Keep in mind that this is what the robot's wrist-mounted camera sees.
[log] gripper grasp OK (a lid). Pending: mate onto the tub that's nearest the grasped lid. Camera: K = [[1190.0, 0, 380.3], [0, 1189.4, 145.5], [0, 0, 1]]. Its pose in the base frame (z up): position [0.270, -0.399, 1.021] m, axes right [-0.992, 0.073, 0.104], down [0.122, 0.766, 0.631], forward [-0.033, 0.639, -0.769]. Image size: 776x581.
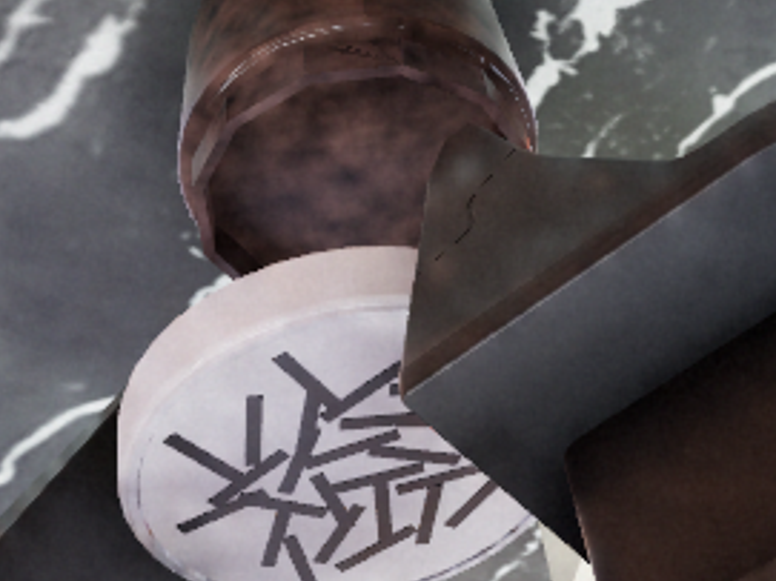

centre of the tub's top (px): (365, 206)
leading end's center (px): (347, 411)
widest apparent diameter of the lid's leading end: 454 px
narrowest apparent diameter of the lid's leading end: 296 px
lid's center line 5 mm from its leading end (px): (354, 448)
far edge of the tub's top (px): (378, 322)
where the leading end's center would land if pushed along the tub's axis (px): (329, 235)
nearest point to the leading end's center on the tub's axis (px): (390, 381)
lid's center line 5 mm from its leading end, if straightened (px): (351, 450)
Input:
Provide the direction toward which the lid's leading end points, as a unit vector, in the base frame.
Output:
[0.06, 0.03, -1.00]
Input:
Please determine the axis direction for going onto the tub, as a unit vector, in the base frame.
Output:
[0.00, 0.00, -1.00]
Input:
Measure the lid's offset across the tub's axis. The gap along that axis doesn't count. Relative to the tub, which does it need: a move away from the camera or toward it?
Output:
toward
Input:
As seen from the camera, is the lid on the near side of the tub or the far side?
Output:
far
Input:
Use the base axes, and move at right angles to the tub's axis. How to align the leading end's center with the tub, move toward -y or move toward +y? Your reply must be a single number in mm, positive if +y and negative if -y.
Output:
-4.1
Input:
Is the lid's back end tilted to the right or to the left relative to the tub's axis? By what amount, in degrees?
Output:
right, 4°
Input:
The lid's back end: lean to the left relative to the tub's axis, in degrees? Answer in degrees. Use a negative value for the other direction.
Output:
-4
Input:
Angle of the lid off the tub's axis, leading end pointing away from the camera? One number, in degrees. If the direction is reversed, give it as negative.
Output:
2
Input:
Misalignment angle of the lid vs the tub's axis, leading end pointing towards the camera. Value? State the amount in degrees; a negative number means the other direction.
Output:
-2
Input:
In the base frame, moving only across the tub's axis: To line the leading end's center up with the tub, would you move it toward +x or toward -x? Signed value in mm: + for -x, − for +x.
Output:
4.9
